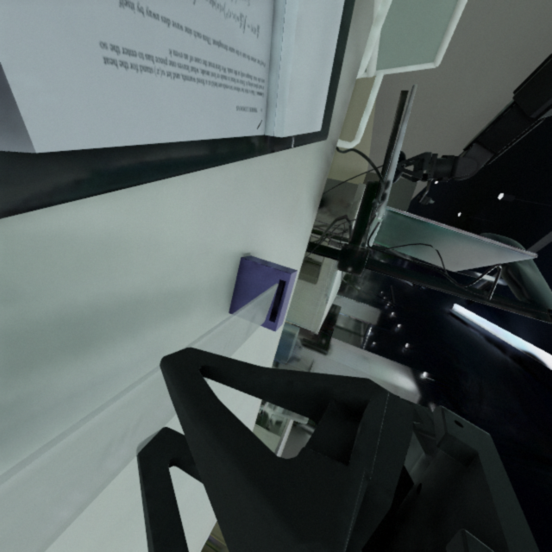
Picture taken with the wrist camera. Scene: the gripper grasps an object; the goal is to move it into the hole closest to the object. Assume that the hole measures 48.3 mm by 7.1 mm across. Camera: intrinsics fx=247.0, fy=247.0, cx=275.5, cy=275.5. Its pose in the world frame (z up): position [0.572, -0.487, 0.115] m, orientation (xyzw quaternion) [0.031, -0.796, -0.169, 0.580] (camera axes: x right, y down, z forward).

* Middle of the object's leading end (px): (270, 302)
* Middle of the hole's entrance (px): (277, 301)
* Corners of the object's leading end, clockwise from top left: (276, 283), (278, 283), (264, 321), (262, 320)
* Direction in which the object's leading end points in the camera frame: [0.28, -0.17, 0.95]
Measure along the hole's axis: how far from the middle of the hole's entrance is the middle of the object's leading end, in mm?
Unclear at this size: roughly 6 to 33 mm. A closer look would settle it.
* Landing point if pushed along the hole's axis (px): (275, 298)
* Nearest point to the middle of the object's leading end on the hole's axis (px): (271, 305)
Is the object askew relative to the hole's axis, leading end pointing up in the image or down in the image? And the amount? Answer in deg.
1° up
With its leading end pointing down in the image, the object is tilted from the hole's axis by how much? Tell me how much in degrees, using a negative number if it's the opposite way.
-1
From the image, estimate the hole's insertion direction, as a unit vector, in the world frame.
[-1.00, 0.00, 0.00]
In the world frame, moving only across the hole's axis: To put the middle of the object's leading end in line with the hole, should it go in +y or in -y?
+y
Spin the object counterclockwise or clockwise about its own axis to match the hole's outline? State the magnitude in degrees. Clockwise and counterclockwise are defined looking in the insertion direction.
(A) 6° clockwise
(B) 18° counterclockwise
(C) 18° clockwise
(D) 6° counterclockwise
D
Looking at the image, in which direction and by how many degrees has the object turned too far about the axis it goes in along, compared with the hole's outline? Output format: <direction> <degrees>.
clockwise 6
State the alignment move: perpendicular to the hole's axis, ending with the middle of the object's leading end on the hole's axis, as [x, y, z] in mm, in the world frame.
[0.0, 2.2, 2.2]
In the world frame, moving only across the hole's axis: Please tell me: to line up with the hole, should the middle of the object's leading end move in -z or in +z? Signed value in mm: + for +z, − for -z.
2.2
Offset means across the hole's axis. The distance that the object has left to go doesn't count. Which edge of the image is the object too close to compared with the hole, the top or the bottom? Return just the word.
top
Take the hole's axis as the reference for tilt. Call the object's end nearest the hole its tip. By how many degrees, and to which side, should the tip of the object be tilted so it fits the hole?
3° to the right
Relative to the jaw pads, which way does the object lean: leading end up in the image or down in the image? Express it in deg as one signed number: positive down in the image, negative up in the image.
0
